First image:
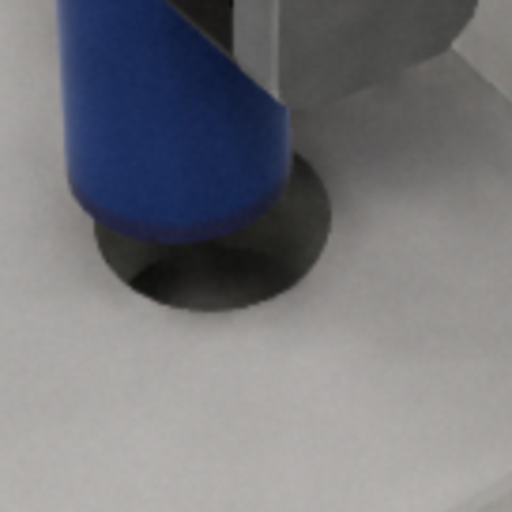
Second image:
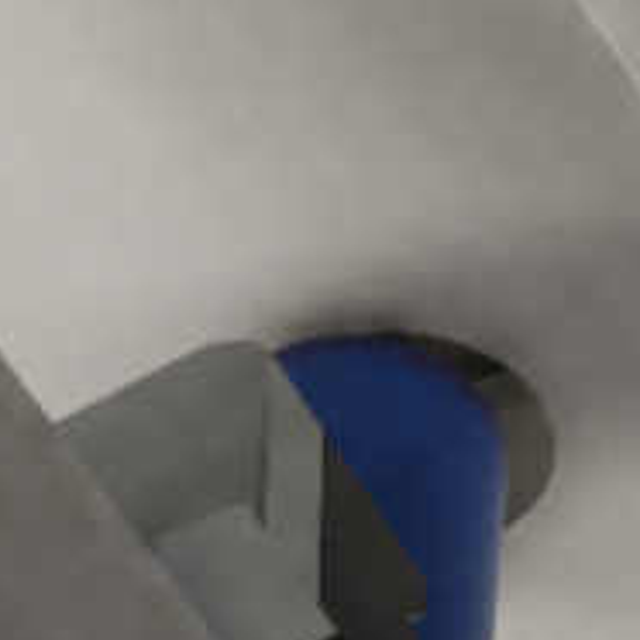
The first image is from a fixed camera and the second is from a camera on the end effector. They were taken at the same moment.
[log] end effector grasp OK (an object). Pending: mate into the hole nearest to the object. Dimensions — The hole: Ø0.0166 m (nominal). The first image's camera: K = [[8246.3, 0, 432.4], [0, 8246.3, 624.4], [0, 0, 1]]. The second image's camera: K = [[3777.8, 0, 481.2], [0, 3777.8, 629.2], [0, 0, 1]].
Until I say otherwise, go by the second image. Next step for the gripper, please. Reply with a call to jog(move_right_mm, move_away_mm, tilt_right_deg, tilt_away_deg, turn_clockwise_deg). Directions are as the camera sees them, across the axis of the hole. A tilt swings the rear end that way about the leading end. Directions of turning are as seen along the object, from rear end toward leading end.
jog(2.3, 2.2, 0, 7, 0)
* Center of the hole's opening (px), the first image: (212, 218)
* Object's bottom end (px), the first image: (178, 169)
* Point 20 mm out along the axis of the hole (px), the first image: (203, 39)
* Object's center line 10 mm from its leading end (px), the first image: (173, 67)
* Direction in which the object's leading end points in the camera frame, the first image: [0.02, 0.68, 0.73]
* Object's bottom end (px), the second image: (360, 450)
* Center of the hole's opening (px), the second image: (402, 446)
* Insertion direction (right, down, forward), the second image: [0.06, -0.73, 0.68]
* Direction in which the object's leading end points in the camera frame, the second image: [0.05, -0.64, 0.77]
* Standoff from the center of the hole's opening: 2.9 mm
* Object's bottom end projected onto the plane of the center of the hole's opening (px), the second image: (364, 413)
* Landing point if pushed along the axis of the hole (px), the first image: (180, 195)

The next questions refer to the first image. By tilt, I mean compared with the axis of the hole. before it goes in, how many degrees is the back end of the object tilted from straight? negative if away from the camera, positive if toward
-7°

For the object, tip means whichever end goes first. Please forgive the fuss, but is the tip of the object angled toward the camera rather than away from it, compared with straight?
Yes
